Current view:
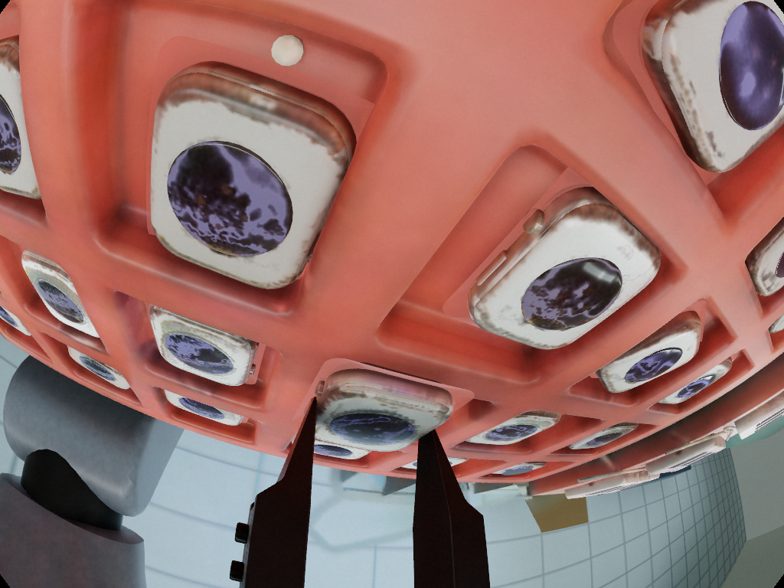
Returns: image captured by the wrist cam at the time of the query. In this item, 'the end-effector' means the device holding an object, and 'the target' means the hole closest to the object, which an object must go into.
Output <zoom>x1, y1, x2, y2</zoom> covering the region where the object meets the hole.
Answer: <zoom>150, 80, 620, 550</zoom>
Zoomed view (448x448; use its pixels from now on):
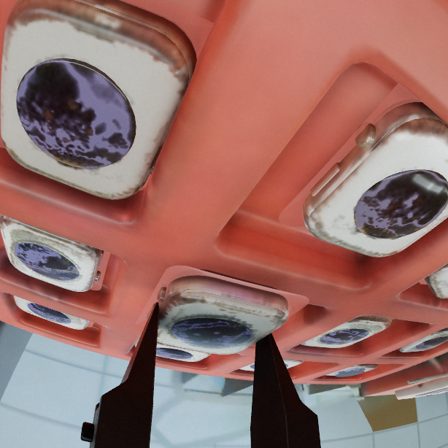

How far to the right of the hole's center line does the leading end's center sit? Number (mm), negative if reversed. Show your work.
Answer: Leading end at (213,307), hole at (231,322)
Gap along the axis ≈ 2.4 mm
Pushed straight in, it lands at (214,300)
Its miss has a component of 18.9 px to the left
Scale that way ≈ 2.71 px/mm
Offset = 18.9 / 2.71 = 7.0 mm
Answer: -7.0

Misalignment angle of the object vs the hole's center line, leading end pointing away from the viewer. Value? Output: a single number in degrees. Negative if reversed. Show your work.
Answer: Leading end at (213,307)
10 mm back along its center line: (212,334)
If it were straight, that would be at (211,335)
The difference has a component of 0.6 px toward the viewer
At about 0.9 px/mm, that's 0.6 / 0.9 = 0.7 mm
Its rear end leans asin(0.7 / 10) = 4° that way, so its leading end points away from the viewer
Answer: 4

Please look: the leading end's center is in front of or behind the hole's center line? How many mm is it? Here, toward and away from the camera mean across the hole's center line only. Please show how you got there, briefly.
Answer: Leading end at (213,307), hole at (231,322)
Gap along the axis ≈ 2.4 mm
Pushed straight in, it lands at (214,300)
Its miss has a component of 20.3 px toward the viewer
Scale that way ≈ 0.97 px/mm
Offset = 20.3 / 0.97 = 20.9 mm
Answer: In front, 20.9 mm
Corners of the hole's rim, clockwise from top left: (184,276), (336,309), (259,347), (146,326)
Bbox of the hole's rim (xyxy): [146, 276, 336, 347]
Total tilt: 4°
